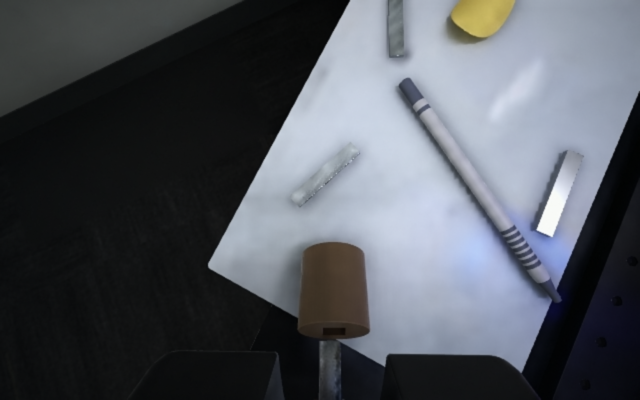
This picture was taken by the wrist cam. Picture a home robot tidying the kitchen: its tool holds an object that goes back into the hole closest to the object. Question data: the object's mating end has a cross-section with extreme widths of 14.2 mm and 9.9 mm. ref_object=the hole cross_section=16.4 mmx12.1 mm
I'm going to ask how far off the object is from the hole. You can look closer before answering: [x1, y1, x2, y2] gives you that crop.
[250, 270, 380, 400]
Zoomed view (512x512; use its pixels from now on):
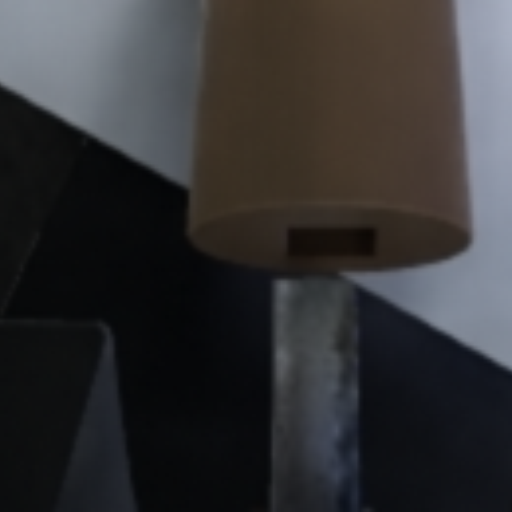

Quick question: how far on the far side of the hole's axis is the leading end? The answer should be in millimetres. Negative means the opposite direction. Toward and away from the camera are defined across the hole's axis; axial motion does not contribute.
-0.1

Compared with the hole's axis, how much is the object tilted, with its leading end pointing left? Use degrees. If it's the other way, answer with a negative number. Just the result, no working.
0

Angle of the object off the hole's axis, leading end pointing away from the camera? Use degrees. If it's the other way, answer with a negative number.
-11

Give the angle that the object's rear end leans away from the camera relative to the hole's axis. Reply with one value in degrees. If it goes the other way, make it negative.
11

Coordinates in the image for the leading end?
(313, 277)

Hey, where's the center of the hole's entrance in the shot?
(330, 242)

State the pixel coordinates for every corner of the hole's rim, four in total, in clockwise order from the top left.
(280, 226), (377, 227), (375, 257), (287, 256)

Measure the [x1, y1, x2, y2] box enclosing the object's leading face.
[273, 277, 356, 278]

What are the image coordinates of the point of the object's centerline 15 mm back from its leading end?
(313, 412)

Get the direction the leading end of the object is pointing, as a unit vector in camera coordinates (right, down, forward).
[0.01, -0.90, 0.43]

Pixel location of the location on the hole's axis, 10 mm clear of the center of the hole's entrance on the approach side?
(330, 327)

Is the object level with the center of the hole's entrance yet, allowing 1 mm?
no

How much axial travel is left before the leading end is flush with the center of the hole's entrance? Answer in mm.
4.3 mm

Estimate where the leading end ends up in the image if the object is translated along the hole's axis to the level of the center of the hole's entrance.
(313, 242)

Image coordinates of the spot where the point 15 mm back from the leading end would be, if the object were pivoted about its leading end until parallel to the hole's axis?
(313, 412)
